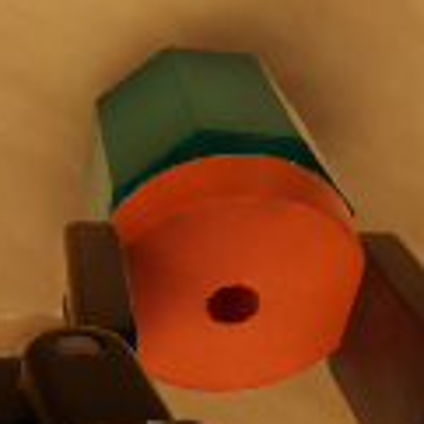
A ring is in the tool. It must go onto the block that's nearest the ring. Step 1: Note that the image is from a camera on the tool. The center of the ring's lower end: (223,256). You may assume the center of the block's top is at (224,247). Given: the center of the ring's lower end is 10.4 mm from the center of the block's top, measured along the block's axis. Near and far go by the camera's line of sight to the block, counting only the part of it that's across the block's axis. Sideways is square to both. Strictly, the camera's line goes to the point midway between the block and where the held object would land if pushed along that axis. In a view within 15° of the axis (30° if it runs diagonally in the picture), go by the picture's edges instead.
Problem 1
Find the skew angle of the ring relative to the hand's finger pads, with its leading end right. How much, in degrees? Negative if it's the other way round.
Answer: -0.3

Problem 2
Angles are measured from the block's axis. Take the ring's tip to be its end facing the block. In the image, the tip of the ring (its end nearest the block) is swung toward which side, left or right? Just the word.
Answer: right

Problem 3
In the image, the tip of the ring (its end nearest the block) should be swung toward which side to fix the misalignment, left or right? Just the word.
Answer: left

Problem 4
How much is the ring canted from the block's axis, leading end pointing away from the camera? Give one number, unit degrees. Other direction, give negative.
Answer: -10.5

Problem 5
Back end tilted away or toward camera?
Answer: away

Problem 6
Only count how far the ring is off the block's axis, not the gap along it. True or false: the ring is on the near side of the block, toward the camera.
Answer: True

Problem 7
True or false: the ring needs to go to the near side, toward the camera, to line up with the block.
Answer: False

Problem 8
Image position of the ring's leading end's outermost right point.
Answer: (353,220)

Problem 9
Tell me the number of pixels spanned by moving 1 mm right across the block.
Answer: 6.7

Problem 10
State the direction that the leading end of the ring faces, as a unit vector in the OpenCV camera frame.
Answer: [0.02, -0.66, 0.75]

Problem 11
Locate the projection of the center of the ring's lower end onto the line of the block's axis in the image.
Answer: (236,281)

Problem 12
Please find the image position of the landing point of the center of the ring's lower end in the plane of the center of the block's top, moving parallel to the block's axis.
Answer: (211,223)

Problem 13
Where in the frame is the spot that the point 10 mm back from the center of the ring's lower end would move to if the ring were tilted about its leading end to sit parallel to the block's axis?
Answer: (235,291)
